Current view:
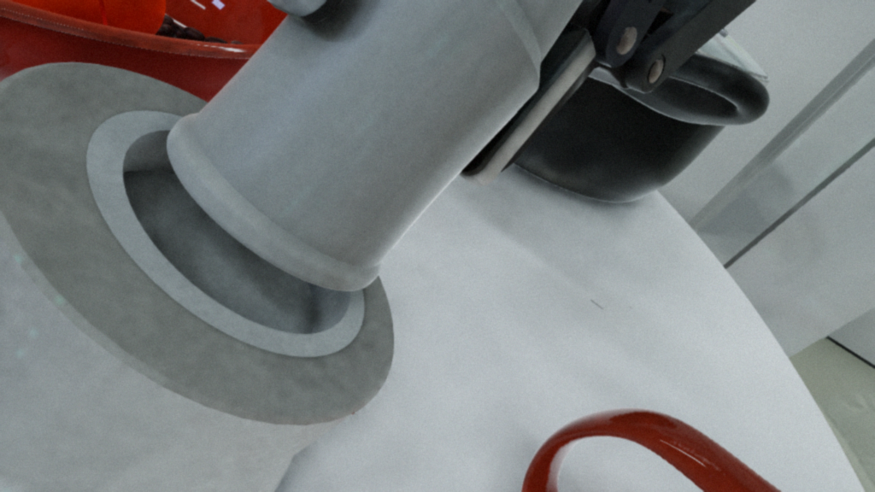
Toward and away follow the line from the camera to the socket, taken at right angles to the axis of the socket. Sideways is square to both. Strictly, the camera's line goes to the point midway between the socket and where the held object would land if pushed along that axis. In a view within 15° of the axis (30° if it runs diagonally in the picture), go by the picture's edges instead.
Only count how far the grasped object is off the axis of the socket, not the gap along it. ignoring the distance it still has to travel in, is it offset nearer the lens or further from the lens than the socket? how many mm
further from the lens, 6 mm
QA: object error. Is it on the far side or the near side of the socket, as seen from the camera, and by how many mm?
Far side, 6 mm
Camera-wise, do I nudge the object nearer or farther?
nearer
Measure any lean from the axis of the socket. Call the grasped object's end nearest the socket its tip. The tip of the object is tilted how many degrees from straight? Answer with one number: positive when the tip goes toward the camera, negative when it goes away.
+4°
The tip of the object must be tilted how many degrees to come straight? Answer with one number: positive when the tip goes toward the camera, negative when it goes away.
-4°
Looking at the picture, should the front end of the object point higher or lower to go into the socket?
higher
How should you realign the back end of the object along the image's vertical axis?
Tilt it down
